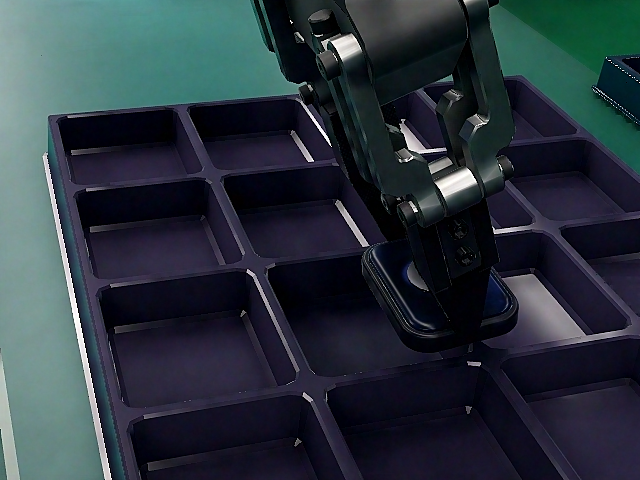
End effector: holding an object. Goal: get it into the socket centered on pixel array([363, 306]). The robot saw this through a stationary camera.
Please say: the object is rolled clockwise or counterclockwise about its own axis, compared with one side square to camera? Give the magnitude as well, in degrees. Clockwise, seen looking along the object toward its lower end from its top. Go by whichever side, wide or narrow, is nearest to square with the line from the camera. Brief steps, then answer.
Across its lower end, its midline runs from [381, 311] to [491, 284]
Square to the camera, that would run from [377, 295] to [497, 299]
So it's rolled about 24° counterclockwise
Final answer: 24° counterclockwise
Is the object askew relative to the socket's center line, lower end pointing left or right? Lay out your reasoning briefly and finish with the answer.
Lower end at [437, 297]
10 mm back along its center line: [438, 273]
If it were straight, that would be at [440, 271]
The difference has a component of 2.4 px left
At about 3.13 px/mm, that's 2.4 / 3.13 = 0.8 mm
Its top leans asin(0.8 / 10) = 5° that way, so its lower end points right
Final answer: Right
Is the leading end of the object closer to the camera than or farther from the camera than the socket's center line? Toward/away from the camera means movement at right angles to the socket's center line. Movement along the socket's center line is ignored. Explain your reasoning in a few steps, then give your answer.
Lower end at [437, 297], socket at [363, 306]
Gap along the axis ≈ 17.0 mm
Pushed straight in, it lands at [432, 339]
Its miss has a component of 25.3 px closer to the camera
Scale that way ≈ 1.7 px/mm
Offset = 25.3 / 1.7 = 14.9 mm
Final answer: Closer
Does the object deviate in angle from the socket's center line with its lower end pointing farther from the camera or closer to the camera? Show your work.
Lower end at [437, 297]
10 mm back along its center line: [438, 273]
If it were straight, that would be at [440, 271]
The difference has a component of 1.6 px closer to the camera
At about 1.68 px/mm, that's 1.6 / 1.68 = 1.0 mm
Its top leans asin(1.0 / 10) = 6° that way, so its lower end points farther from the camera
Final answer: Farther
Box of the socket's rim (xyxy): [260, 246, 478, 379]
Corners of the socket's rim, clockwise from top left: [260, 265], [403, 246], [478, 352], [314, 379]
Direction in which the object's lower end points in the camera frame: [0.05, 0.81, 0.59]
